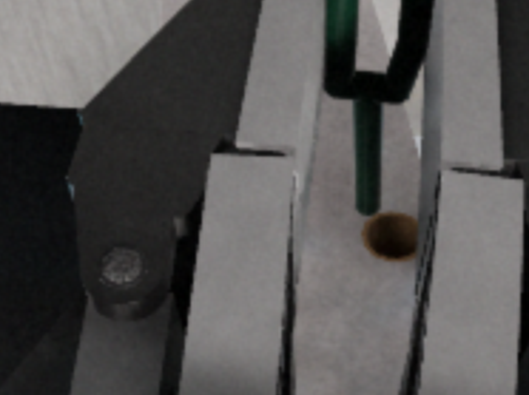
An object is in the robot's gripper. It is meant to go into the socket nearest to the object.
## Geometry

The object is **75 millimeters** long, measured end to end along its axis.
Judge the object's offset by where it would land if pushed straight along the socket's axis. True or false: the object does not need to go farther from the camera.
True

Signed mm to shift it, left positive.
-5.1 mm
